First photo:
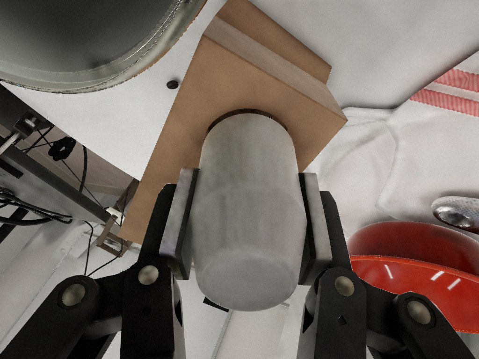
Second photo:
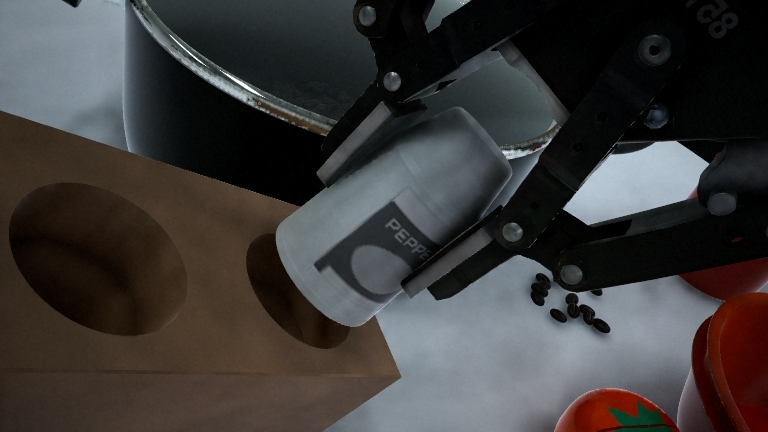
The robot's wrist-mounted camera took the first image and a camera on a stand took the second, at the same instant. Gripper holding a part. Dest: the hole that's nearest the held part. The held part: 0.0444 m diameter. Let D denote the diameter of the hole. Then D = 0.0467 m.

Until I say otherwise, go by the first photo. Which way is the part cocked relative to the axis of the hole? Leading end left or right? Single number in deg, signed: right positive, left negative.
0
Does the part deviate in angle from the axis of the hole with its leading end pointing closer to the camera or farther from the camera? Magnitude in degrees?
farther, 5°
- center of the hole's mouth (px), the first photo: (247, 151)
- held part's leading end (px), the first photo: (248, 157)
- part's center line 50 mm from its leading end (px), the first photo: (247, 231)
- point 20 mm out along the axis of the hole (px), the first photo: (246, 174)
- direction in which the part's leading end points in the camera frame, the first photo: [0.03, -0.55, 0.83]
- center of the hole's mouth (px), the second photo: (301, 288)
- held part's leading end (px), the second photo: (324, 271)
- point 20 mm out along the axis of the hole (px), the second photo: (341, 255)
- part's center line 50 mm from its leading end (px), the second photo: (435, 180)
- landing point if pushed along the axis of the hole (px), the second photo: (305, 287)
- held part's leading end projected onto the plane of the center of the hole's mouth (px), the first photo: (248, 147)
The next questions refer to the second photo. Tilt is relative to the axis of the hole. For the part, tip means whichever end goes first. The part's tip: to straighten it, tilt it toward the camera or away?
Away, by 5°.
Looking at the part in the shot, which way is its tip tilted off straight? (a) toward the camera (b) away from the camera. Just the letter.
a
